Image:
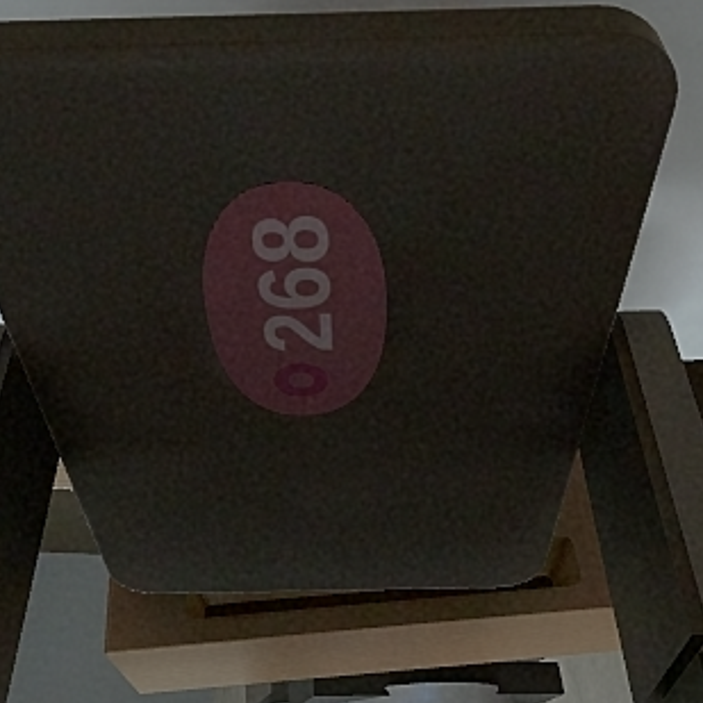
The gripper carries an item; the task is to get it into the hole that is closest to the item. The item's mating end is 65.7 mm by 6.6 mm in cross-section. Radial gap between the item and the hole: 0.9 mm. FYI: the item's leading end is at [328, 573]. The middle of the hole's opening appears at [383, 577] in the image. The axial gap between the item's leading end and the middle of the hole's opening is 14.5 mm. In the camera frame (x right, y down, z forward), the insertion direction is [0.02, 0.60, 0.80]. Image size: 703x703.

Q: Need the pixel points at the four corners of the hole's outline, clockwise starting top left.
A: [187, 569], [571, 536], [583, 584], [186, 619]
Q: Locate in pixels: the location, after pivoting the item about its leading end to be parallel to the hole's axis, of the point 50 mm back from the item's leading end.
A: [317, 434]
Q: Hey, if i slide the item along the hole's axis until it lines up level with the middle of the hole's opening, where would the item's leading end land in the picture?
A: [330, 600]
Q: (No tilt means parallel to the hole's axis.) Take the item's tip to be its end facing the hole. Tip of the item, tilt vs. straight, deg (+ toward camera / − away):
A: 8.6°
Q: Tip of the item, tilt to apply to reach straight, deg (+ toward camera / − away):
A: -8.6°
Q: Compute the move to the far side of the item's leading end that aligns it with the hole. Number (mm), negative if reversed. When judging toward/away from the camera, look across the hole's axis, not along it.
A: 4
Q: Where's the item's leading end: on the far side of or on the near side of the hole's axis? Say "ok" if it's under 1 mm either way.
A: Near side
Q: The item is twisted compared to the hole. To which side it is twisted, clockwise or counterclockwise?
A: Clockwise
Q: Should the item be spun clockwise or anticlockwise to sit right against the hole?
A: anticlockwise
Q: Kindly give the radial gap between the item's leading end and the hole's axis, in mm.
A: 10 mm
